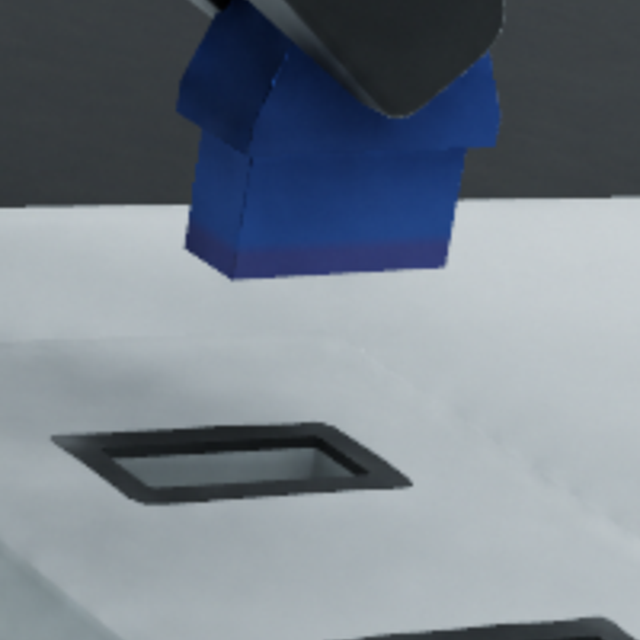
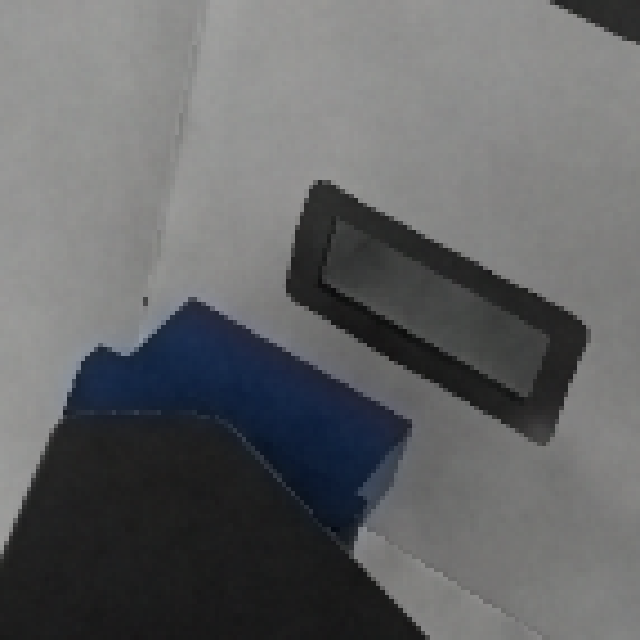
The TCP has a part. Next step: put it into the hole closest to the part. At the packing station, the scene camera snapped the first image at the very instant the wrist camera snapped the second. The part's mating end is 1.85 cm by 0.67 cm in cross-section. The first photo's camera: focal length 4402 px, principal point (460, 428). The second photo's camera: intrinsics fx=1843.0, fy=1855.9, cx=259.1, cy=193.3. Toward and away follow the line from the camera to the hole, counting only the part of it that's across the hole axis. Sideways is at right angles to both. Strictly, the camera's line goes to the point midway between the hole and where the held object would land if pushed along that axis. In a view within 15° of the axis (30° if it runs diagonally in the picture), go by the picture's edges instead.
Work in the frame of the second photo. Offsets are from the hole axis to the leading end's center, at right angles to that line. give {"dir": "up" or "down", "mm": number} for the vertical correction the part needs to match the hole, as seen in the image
{"dir": "down", "mm": 2.9}
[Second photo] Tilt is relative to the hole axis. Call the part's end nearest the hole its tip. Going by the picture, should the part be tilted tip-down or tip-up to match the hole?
tip-down
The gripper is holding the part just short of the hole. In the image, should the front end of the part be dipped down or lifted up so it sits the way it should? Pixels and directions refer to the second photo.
down
